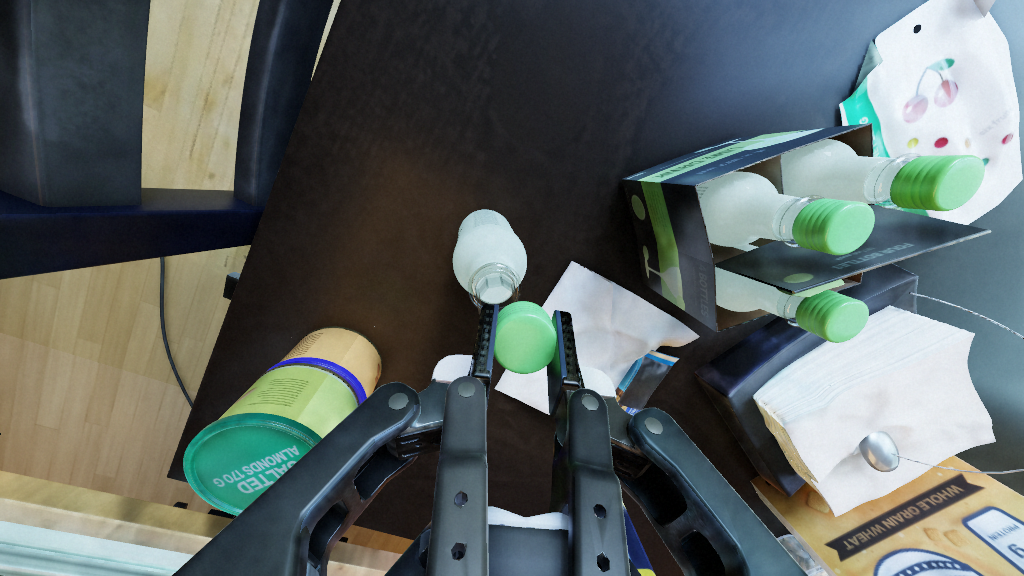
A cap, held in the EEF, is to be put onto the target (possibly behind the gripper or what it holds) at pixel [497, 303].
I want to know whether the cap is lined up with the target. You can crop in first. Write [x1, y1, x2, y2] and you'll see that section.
[460, 230, 620, 390]
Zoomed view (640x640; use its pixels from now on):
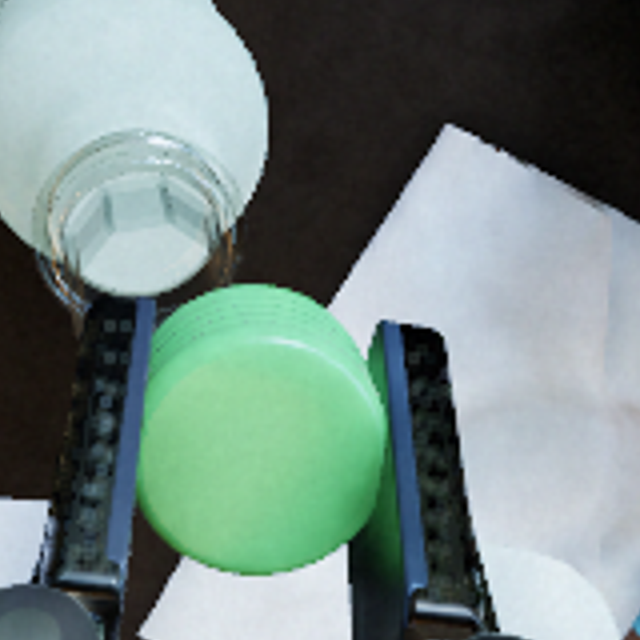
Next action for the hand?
Tilt the cap's back end 4° right and 9° farther from the camera, pivoting on its leading end. Move the cap 8 mm left and 8 mm closer to the camera. Then push it straight on.
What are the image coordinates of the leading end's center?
(250, 396)
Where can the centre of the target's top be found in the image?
(151, 295)
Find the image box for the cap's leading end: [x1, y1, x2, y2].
[132, 282, 367, 506]
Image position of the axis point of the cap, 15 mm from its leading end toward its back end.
(257, 449)
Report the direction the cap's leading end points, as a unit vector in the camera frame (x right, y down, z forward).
[-0.02, -0.21, 0.98]
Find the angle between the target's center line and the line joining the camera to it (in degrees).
23°
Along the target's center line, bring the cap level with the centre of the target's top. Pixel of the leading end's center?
(232, 338)
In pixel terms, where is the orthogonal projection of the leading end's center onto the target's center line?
(161, 350)
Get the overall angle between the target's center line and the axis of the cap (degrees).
10°
